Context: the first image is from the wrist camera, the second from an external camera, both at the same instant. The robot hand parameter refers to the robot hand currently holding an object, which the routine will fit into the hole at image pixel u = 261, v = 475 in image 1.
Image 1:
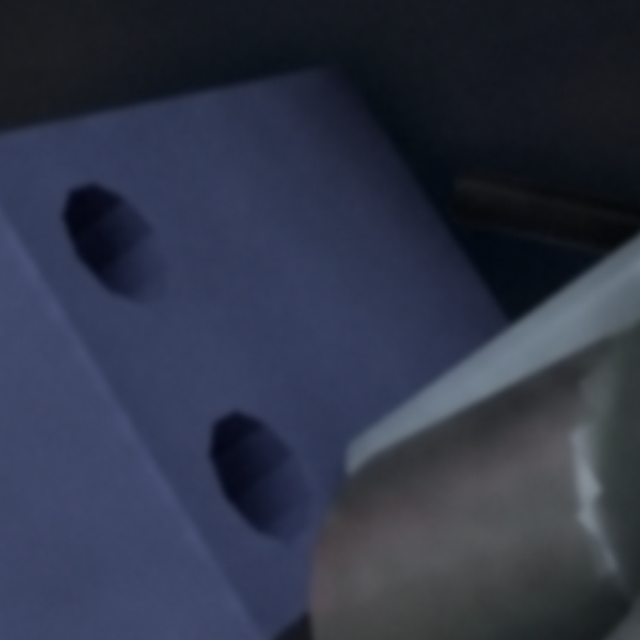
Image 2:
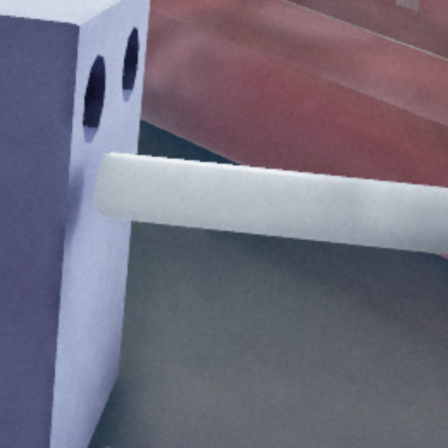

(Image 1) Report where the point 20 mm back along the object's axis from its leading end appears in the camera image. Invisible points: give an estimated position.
(601, 323)

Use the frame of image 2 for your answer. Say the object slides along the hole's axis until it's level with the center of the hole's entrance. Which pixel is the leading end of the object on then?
(78, 181)

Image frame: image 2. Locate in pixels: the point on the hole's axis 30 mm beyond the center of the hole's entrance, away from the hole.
(390, 134)

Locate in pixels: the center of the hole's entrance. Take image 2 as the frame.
(94, 99)

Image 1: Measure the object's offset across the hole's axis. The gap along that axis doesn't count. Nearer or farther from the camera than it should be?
farther

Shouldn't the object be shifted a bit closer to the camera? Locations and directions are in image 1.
Yes

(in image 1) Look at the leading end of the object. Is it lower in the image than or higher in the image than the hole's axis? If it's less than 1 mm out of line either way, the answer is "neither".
lower

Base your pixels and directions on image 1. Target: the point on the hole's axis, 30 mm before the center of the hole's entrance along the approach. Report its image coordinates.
(620, 213)

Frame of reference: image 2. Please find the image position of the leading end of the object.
(101, 183)

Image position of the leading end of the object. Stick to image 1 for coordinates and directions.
(373, 484)

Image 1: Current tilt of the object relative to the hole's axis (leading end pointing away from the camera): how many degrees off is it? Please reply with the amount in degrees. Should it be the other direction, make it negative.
0.9

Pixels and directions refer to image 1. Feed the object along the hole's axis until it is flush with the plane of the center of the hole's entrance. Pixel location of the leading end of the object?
(348, 502)

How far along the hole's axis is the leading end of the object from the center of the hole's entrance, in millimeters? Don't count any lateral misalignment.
2.3 mm

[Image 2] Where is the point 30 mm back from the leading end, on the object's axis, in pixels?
(407, 216)

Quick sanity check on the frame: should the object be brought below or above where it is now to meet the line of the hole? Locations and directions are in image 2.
Above

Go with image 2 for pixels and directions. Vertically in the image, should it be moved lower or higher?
Higher
